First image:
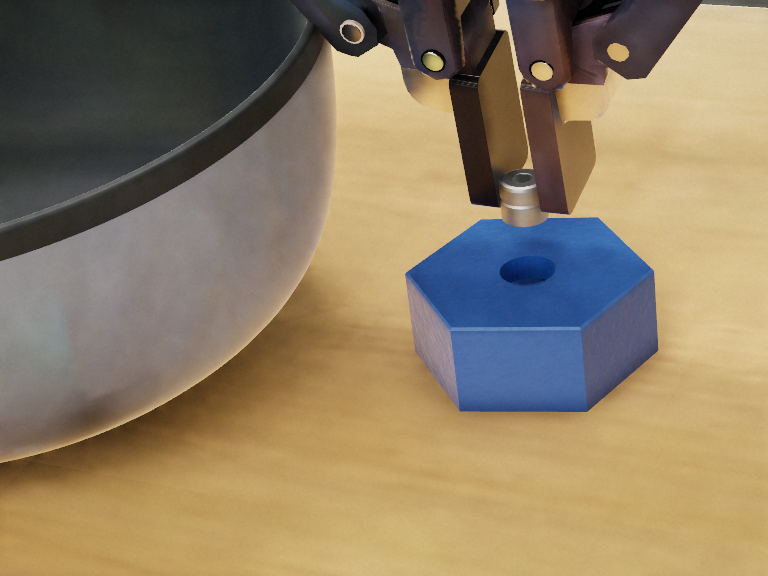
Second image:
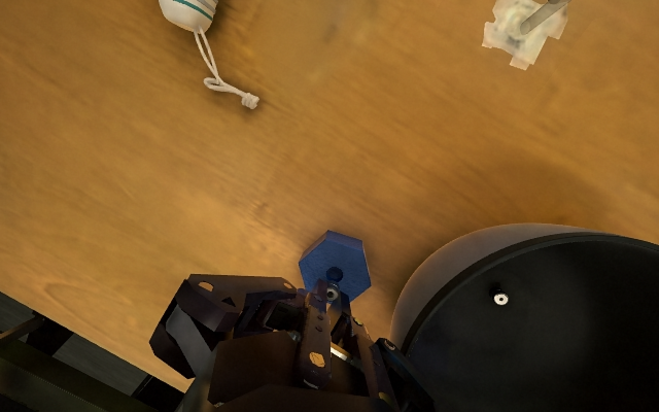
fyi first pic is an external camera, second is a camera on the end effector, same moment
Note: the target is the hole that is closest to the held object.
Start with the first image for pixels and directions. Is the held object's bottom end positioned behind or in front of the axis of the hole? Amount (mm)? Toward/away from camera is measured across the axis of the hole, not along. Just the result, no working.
Behind, 3 mm
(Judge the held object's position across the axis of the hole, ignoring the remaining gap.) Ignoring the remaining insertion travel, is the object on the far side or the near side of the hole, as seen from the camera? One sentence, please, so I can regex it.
It is on the far side.
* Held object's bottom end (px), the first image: (525, 216)
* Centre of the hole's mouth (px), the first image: (527, 270)
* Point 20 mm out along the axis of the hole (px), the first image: (520, 195)
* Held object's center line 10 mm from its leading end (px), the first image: (522, 178)
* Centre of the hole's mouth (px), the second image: (334, 274)
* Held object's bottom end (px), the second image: (331, 287)
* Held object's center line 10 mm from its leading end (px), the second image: (330, 294)
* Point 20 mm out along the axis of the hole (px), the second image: (332, 288)
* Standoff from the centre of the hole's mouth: 13 mm
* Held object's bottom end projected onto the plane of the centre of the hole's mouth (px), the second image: (333, 278)
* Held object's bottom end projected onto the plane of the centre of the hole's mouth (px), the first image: (529, 262)
